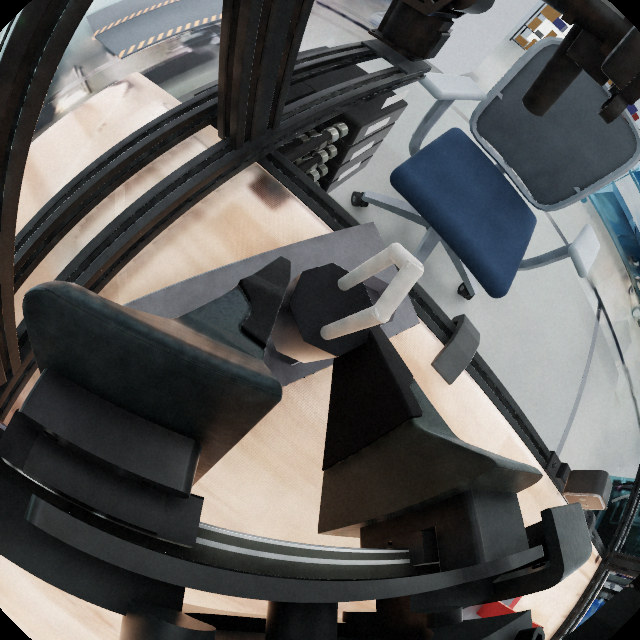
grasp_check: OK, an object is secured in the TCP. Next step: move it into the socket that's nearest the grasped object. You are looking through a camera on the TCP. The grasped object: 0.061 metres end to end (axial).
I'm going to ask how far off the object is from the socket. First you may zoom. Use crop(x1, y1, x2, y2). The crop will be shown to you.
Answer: crop(210, 170, 480, 440)
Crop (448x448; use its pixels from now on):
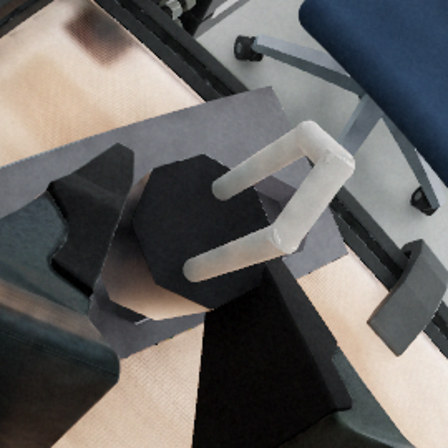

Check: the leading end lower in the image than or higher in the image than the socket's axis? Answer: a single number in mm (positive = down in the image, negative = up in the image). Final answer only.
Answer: 1

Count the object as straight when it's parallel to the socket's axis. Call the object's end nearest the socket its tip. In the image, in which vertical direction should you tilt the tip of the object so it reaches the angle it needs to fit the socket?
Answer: Up

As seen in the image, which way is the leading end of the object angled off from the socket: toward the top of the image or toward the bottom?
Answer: bottom

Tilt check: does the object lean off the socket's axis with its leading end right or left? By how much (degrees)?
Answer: left, 9 degrees

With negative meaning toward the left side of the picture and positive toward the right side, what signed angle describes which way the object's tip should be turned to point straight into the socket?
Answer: +9°

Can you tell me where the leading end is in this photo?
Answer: (153,256)

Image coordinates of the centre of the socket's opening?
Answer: (135,273)

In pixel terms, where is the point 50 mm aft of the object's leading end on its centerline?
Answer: (292,186)

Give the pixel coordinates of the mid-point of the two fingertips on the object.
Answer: (178,216)

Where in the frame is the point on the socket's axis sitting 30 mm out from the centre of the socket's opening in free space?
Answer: (159,255)

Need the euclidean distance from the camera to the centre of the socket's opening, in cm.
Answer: 14.0 cm

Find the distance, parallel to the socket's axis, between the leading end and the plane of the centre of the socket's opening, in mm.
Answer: Hard to tell from nearly end-on: about 23 to 39 mm. A side view would help.

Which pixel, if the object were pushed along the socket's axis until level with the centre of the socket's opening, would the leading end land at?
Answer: (128,275)
